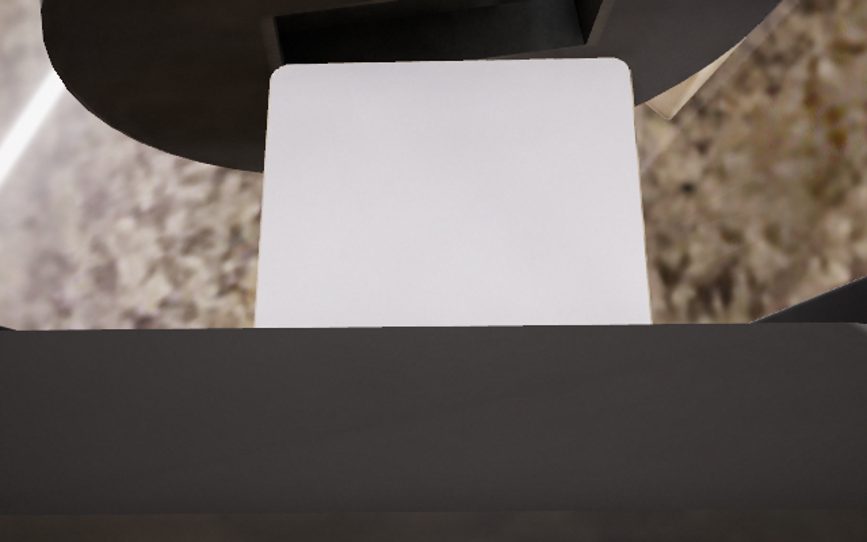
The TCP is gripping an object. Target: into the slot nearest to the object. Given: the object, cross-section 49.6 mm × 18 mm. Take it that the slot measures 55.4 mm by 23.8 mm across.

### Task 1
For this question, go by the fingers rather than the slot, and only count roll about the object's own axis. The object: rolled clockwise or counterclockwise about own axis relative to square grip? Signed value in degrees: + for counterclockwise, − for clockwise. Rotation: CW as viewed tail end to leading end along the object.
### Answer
0
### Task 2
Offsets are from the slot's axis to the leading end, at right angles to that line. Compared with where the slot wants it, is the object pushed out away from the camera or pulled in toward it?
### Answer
Pulled in
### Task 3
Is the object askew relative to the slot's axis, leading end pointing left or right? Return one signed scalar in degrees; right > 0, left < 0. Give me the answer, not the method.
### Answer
9
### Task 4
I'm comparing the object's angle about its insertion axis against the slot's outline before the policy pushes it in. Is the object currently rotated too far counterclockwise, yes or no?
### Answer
Yes.
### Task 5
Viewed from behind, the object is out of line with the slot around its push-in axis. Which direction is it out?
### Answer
Counterclockwise
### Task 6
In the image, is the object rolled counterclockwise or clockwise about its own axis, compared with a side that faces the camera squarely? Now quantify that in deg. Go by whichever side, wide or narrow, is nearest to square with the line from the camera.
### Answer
1° counterclockwise
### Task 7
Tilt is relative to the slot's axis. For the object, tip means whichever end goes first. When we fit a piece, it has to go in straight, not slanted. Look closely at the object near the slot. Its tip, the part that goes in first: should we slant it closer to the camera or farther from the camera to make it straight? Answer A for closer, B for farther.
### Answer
A
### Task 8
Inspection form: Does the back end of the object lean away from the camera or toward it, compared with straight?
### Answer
The back end leans 7° toward the camera.
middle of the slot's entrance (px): (441, 31)
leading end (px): (450, 94)
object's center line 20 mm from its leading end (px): (451, 219)
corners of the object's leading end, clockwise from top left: (272, 63), (628, 56), (611, 122), (293, 128)
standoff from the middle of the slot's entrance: 21.5 mm
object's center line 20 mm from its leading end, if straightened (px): (475, 222)
